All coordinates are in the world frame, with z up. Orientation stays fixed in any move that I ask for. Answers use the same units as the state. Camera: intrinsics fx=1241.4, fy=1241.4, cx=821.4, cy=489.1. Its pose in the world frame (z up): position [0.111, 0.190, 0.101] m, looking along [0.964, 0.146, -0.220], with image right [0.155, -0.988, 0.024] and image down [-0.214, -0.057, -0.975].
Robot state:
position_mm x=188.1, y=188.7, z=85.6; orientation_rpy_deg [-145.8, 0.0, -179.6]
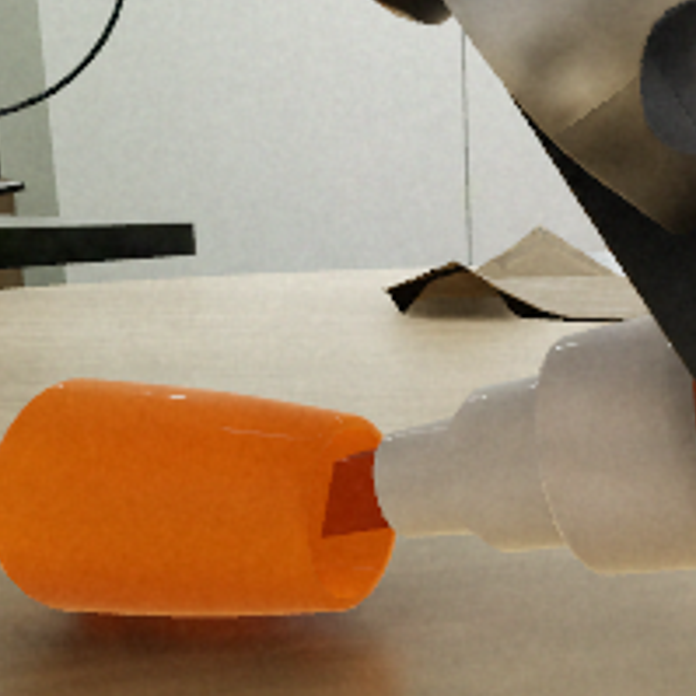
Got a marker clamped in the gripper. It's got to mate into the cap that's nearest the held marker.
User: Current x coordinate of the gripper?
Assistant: 188.1

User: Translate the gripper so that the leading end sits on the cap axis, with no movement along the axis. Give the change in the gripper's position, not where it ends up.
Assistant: x=8.1, y=0.0, z=-2.2
